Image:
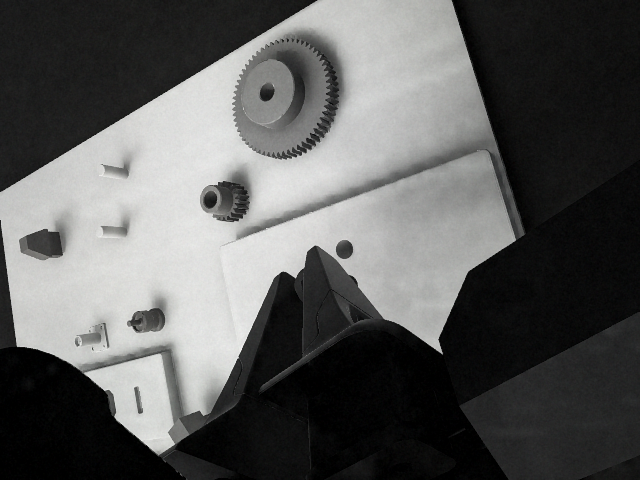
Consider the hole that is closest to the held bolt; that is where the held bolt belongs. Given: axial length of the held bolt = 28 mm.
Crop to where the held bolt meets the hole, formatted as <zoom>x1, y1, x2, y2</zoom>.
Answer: <zoom>290, 190, 470, 370</zoom>
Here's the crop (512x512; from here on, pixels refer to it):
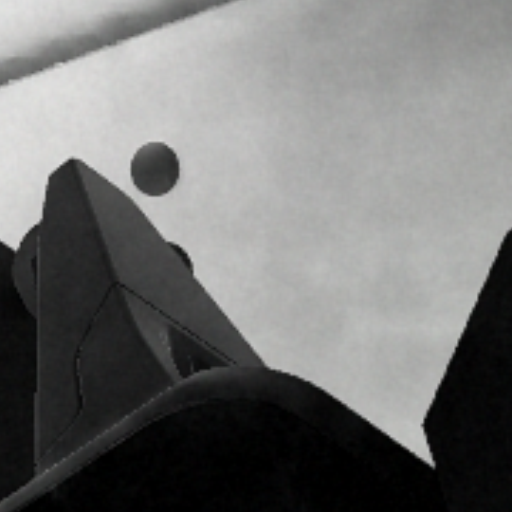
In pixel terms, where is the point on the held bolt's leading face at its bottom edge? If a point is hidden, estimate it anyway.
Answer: (166, 303)
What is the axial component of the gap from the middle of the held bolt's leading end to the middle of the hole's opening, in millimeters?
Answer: 41 mm
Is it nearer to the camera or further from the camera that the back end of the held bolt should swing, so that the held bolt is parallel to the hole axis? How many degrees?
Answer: Unclear from this view: somewhere between 16.0° nearer and 15.0° further. I'd look again from closer, or from another side.
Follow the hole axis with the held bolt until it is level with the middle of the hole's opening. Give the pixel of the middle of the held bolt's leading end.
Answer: (281, 258)
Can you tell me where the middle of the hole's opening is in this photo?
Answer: (154, 168)
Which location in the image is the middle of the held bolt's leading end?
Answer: (166, 271)
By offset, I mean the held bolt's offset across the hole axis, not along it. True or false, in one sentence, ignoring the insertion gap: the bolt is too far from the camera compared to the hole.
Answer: False, it is not too far from the camera.
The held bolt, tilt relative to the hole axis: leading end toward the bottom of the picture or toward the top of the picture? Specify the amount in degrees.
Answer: Unclear from this view: probably between 5.0° up and 26.0° down. I'd look again from closer, or from another side.
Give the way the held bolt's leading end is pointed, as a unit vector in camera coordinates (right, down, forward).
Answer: [0.50, 0.09, 0.86]
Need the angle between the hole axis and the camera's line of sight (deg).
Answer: 26.7°
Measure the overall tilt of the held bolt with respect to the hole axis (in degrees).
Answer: 3.2°
